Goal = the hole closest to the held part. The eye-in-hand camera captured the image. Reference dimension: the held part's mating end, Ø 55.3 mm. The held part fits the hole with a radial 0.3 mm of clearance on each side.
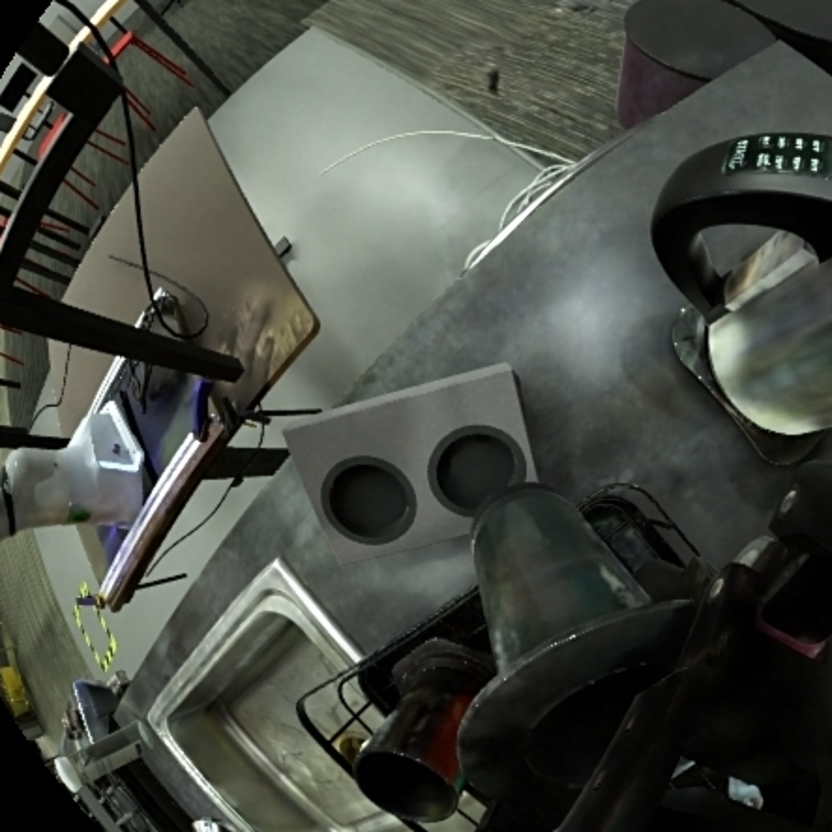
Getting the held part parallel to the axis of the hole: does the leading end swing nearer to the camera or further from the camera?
nearer
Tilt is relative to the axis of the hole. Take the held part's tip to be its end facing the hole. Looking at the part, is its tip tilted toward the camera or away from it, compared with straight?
away
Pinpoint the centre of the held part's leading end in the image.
(526,534)
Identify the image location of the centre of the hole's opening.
(477,473)
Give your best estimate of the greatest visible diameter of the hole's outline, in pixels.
82 px
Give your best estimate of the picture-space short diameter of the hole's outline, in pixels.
76 px
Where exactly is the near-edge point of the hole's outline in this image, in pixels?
(464,435)
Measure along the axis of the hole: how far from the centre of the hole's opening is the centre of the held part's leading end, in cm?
Can't tell exactly at this size: roughly 7.90 to 10.90 cm. A closer look would help.
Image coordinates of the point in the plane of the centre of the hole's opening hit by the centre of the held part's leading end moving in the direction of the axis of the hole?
(497,465)
